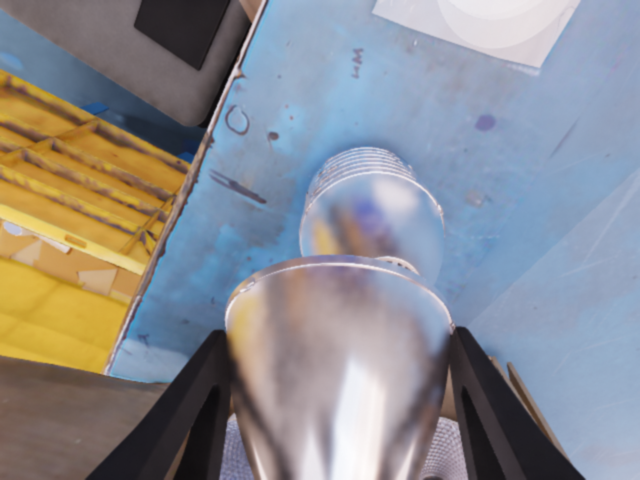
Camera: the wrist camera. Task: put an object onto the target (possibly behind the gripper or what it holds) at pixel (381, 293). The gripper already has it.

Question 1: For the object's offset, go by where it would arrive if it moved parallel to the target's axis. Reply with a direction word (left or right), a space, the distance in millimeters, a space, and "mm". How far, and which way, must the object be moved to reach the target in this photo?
right 17.0 mm

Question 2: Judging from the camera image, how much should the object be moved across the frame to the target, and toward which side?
17.0 mm toward the right

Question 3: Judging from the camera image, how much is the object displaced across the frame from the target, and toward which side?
17.0 mm toward the left

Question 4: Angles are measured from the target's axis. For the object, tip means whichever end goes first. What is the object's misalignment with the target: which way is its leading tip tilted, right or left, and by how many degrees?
Right, 3 degrees

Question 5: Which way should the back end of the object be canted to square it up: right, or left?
It should be canted right.

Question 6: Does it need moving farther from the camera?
Yes.

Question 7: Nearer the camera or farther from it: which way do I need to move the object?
Farther from it.

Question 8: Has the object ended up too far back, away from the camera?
No

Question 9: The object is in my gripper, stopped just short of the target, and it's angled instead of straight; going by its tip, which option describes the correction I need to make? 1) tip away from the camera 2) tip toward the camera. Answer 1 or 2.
1
